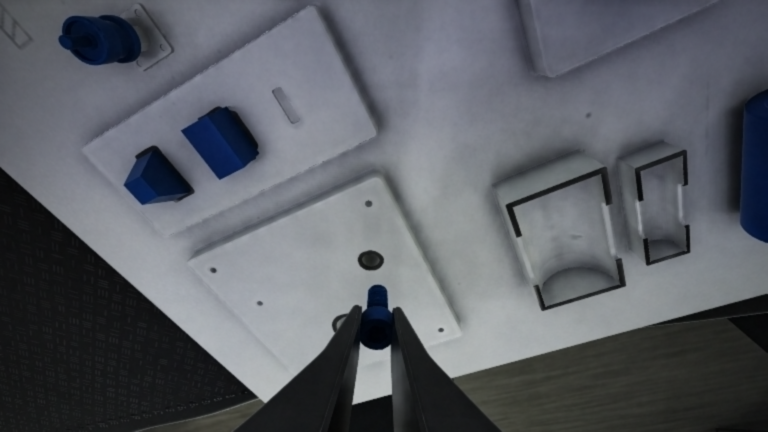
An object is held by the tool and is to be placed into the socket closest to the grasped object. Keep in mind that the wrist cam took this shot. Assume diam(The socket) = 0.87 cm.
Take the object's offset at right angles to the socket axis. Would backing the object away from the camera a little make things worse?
No
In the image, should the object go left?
Yes
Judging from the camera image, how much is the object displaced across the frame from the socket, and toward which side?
4.3 mm toward the right
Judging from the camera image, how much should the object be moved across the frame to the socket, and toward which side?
4.3 mm toward the left
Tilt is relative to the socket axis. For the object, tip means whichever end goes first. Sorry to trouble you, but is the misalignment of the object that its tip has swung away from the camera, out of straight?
Yes
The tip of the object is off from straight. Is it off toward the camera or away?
away
